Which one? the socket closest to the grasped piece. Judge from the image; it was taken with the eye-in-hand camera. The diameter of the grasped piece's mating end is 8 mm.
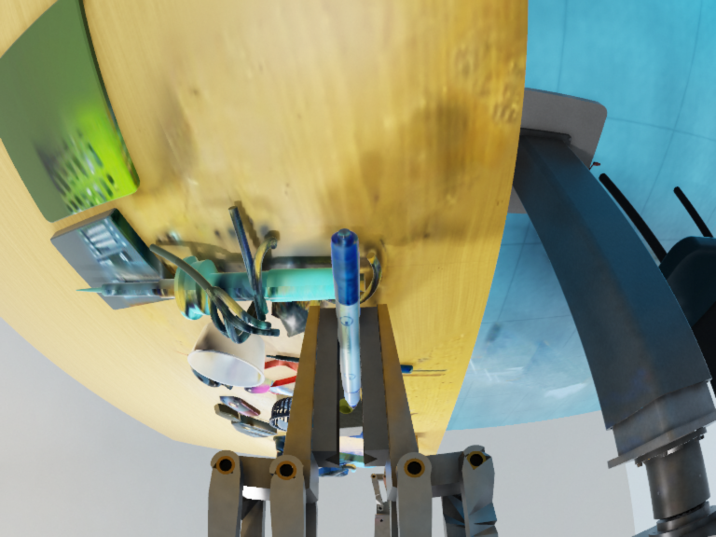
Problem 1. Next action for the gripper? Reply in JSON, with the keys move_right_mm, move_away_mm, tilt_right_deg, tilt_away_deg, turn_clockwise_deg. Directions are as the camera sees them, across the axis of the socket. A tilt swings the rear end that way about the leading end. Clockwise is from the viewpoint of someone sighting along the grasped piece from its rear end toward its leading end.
{"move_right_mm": -5.1, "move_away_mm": 6.9, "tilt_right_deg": 10, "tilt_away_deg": -5, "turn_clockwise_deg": 0}
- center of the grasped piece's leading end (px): (353, 408)
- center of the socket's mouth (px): (345, 406)
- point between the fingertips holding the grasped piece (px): (349, 325)
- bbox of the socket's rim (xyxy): [338, 399, 353, 413]
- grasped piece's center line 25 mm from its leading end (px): (352, 388)
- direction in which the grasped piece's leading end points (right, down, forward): [0.01, 0.77, 0.64]
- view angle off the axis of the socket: 19.5°
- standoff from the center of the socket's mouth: 0.020 m
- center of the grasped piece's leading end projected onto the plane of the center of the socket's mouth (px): (349, 417)
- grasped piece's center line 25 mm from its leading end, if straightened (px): (358, 394)
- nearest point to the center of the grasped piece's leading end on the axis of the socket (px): (348, 396)
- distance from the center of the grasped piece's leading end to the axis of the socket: 0.009 m
